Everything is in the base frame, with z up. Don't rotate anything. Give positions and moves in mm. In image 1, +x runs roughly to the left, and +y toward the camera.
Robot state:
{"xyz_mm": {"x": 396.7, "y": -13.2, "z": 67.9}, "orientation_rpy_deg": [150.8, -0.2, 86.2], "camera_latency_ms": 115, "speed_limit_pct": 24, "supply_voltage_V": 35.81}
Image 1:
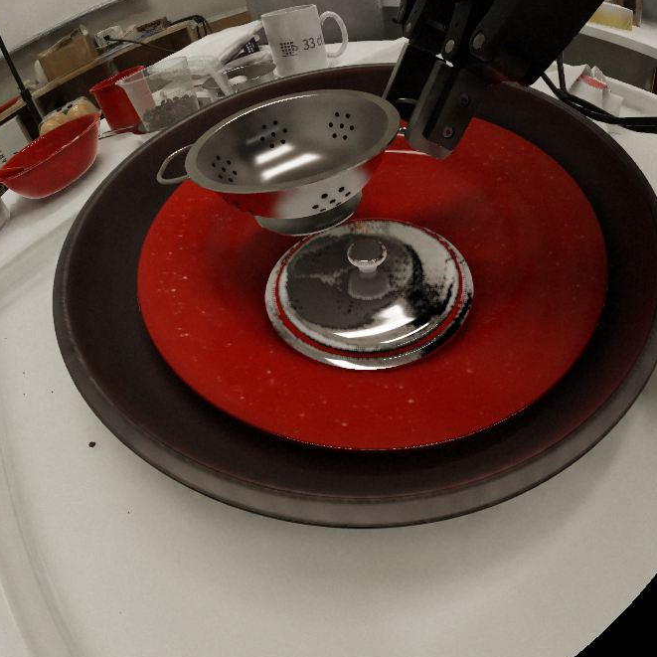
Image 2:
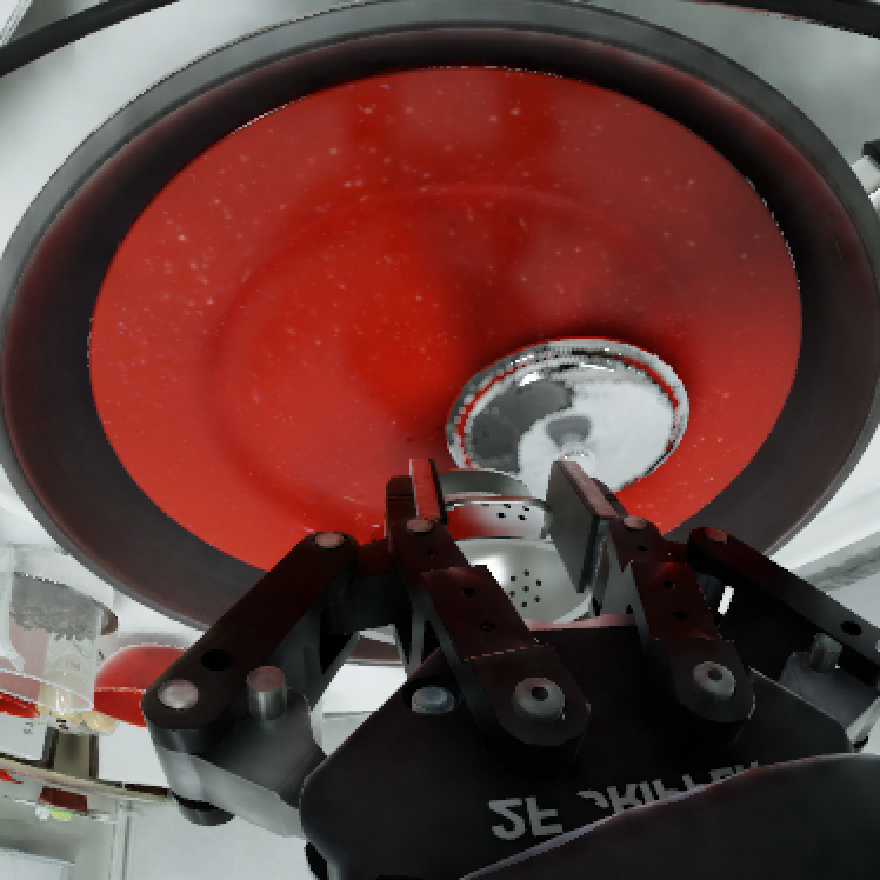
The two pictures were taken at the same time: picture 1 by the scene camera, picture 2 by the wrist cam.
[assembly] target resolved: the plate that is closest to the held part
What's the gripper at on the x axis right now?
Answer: 396.7
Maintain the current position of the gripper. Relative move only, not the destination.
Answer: {"x": 0.0, "y": 0.0, "z": 0.0}
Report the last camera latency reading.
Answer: 115 ms
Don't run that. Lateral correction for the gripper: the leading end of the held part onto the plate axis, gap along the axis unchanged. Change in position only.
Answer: {"x": -33.0, "y": -2.4, "z": 0.0}
